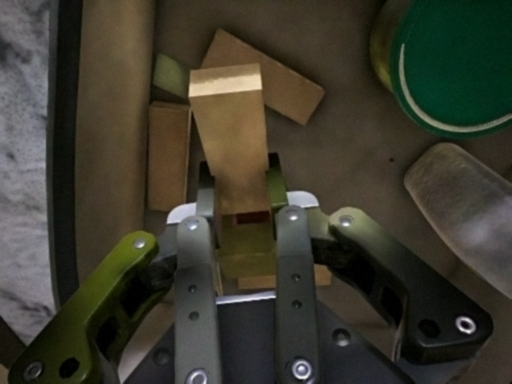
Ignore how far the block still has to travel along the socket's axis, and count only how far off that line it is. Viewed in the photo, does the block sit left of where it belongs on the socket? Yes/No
Yes

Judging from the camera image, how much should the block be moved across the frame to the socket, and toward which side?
4 mm toward the right

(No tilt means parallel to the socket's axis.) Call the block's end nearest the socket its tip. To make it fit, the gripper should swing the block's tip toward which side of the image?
Left

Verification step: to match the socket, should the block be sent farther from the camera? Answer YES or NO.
YES

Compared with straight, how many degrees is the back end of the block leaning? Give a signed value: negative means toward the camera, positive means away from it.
+7°

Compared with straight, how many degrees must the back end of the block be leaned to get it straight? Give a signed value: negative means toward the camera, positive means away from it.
-7°

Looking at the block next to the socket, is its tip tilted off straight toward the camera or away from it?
Its tip is tilted off toward the camera.
